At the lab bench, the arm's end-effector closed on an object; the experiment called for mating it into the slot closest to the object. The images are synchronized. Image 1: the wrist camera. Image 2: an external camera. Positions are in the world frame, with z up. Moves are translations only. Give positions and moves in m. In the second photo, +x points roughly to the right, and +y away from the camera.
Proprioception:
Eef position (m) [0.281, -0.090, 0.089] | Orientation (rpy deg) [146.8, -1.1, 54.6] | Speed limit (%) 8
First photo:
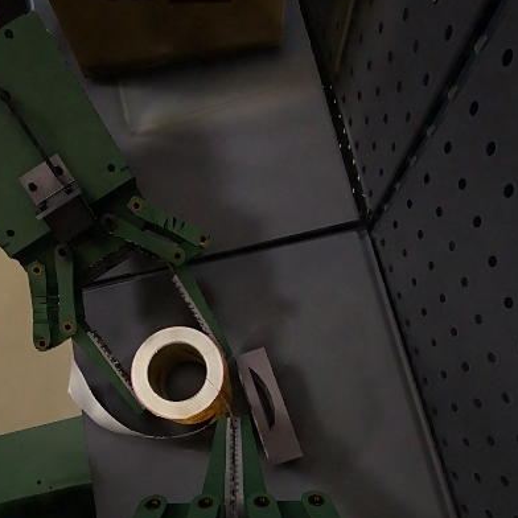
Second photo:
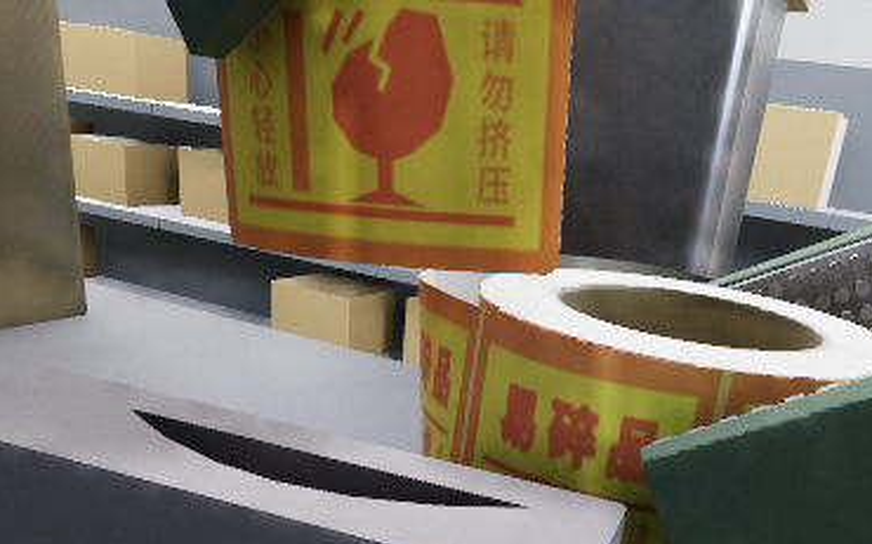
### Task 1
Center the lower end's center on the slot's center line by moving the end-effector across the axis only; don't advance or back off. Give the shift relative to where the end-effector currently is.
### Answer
[-0.003, -0.030, 0.000]
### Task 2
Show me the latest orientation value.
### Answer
[146.8, -1.1, 54.6]
